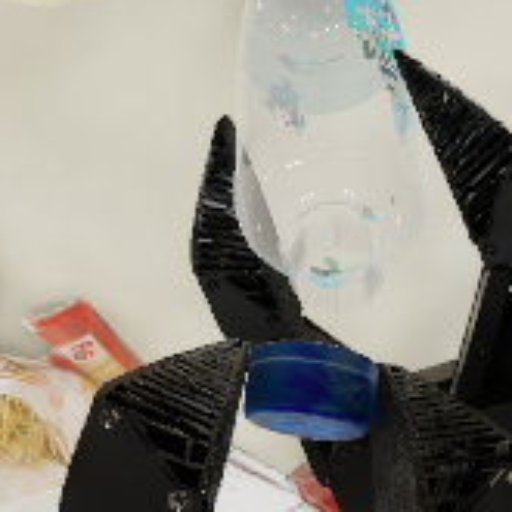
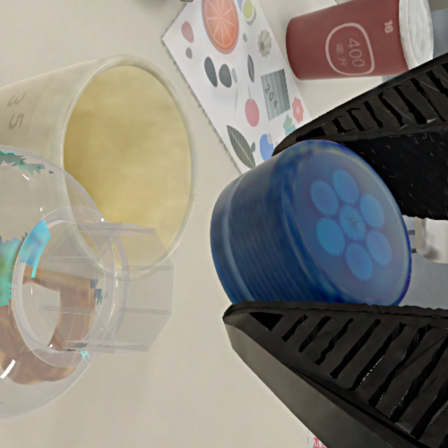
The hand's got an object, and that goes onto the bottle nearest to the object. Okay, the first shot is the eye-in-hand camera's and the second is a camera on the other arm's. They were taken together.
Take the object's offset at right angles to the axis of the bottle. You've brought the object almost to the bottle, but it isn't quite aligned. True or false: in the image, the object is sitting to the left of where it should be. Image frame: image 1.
True
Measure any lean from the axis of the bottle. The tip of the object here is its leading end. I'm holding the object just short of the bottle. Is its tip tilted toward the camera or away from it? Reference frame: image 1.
Toward the camera.
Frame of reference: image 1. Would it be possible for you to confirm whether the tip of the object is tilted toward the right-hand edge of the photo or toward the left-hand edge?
It is tilted toward the right-hand edge.
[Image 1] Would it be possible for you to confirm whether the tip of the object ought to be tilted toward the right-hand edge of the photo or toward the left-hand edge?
It ought to be tilted toward the left-hand edge.
